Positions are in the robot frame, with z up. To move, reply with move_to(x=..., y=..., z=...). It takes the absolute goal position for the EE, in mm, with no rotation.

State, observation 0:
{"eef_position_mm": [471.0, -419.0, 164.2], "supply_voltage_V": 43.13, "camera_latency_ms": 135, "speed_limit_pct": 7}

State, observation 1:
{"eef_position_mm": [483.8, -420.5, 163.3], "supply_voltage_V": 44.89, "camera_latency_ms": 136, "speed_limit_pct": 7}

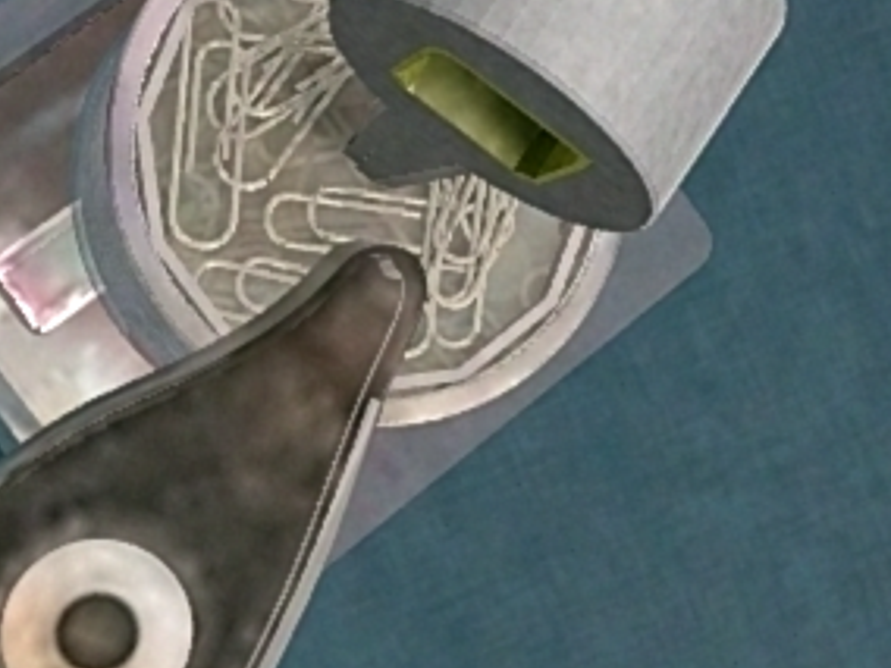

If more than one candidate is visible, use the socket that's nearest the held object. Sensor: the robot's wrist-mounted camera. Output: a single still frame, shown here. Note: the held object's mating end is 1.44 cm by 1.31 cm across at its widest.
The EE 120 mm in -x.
move_to(x=363.8, y=-420.5, z=163.3)
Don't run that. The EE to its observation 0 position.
move_to(x=471.0, y=-419.0, z=164.2)
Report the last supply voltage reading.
44.89 V
